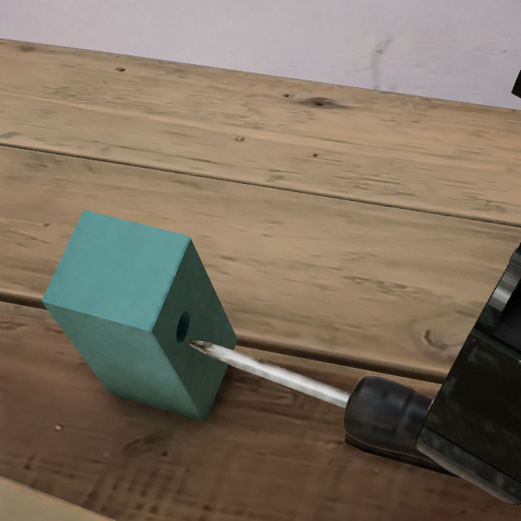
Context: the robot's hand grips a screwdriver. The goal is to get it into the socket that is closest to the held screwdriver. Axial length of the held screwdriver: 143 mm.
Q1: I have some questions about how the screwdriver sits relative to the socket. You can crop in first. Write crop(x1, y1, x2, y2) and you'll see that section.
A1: crop(150, 280, 290, 420)
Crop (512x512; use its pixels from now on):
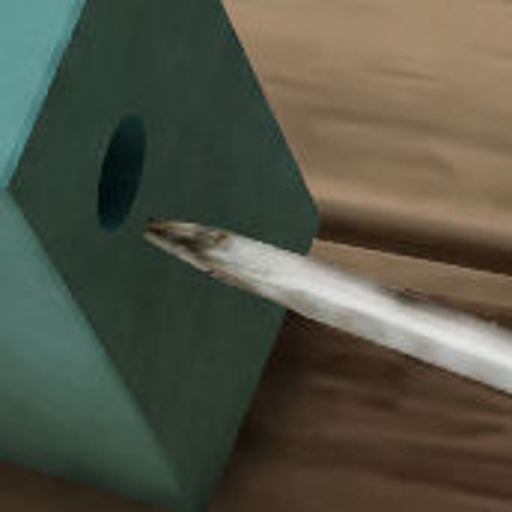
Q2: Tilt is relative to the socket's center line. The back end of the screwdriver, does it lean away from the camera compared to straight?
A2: No
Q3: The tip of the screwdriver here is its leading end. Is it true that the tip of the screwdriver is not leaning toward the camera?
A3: Yes
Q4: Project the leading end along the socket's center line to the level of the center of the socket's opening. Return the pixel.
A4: [123, 221]
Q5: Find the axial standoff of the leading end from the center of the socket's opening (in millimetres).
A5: 2 mm
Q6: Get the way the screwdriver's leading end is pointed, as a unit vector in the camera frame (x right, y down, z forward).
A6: [-0.88, -0.30, 0.37]
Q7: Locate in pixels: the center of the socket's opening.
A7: [121, 172]
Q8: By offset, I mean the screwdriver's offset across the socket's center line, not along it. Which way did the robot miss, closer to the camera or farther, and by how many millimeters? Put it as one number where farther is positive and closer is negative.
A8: +3 mm
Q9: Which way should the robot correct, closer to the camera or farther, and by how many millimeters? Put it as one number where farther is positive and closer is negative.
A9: -3 mm
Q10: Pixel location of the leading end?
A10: [146, 227]
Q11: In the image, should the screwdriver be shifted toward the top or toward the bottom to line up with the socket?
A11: Toward the top
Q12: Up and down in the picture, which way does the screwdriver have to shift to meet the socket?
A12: Up
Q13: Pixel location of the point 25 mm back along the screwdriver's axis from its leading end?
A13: [424, 331]
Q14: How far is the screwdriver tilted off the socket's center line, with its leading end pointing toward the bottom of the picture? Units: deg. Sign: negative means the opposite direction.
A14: -5
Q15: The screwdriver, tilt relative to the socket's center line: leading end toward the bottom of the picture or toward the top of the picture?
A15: Up
